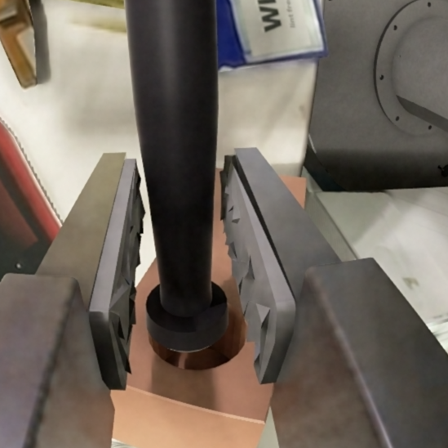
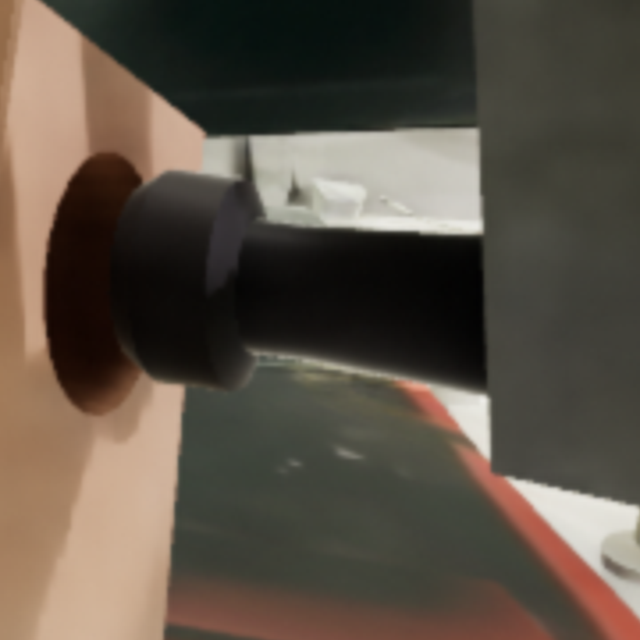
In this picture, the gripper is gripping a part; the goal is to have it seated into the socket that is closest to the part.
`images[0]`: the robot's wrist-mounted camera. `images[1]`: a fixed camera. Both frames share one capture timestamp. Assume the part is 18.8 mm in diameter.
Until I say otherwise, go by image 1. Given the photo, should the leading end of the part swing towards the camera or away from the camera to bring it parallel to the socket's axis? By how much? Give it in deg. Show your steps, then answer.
If it were straight, the part would be seen about 39° from end-on
It's seen about 41° from end-on
Its tail end leans 41 - 39 = 2° away from the camera, so its leading end points towards the camera
So: away, 2°

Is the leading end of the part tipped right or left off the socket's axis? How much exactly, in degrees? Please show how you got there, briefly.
Leading end at (187, 325)
50 mm back along its center line: (176, 119)
If it were straight, that would be at (180, 121)
The difference has a component of 4.4 px left
At about 6.08 px/mm, that's 4.4 / 6.08 = 0.7 mm
Its tail end leans asin(0.7 / 50) = 1° that way, so its leading end points right
So: right, 1°

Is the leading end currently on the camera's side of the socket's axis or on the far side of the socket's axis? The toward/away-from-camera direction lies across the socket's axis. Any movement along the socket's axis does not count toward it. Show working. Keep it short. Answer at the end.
Image 1: leading end at (187, 325), socket at (197, 329)
Image 2: leading end at (145, 271), socket at (108, 280)
Let g be the gap along the axis, d the offset away from image 1's camera, and s the offset to the right in image 1
s ≈ -2.3 mm
In image 1 it looks 1.0 mm out along the axis: 0.62 g + 0.78 d + 0.02 s = 1.0
In image 2 it looks 3.2 mm out along the axis: 0.91 g + 0.1 d - 0.41 s = 3.2
Solving: g = 2.6 mm, d = -0.7 mm
So: camera's side
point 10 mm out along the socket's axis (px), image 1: (197, 302)
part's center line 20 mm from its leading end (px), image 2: (405, 304)
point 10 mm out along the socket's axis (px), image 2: (221, 294)
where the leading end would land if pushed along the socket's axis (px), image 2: (119, 268)
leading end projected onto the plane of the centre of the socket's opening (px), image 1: (187, 332)
